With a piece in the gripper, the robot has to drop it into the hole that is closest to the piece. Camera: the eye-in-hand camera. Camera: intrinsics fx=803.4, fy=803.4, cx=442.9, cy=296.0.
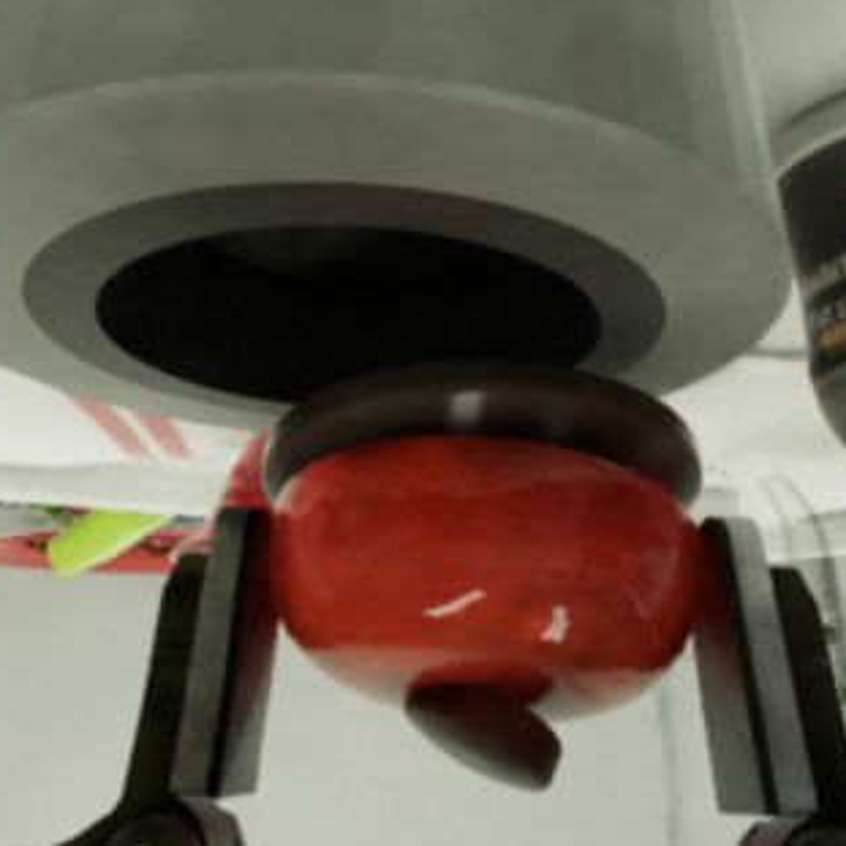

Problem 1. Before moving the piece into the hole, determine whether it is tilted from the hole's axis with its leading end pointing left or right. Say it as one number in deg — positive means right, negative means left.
+1
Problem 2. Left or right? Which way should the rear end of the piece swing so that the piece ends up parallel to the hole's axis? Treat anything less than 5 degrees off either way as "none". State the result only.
none
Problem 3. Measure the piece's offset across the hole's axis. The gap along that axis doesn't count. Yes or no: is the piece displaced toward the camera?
No
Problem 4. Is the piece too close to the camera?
No.
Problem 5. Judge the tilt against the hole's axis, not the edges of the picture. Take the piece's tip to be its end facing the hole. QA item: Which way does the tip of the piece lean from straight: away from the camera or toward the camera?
The tip leans 13° away from the camera.
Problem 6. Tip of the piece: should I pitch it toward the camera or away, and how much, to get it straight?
Toward, 13°
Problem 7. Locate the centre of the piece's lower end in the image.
x=479, y=472
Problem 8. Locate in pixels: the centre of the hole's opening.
x=355, y=342
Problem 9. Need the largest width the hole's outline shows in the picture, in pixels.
507
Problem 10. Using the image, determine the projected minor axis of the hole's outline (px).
183
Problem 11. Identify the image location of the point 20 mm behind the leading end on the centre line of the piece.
x=480, y=592
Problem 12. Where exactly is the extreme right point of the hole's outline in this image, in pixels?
x=596, y=345
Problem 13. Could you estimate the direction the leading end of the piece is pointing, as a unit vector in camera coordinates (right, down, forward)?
[0.02, -0.80, 0.60]
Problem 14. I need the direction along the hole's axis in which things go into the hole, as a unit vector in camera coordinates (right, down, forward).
[0.00, -0.92, 0.40]
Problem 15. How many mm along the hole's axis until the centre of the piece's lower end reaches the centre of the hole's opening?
16 mm
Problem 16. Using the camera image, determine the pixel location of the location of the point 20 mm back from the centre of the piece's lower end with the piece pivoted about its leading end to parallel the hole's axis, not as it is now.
x=481, y=598
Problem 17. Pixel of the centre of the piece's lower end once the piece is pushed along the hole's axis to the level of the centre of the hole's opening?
x=477, y=383
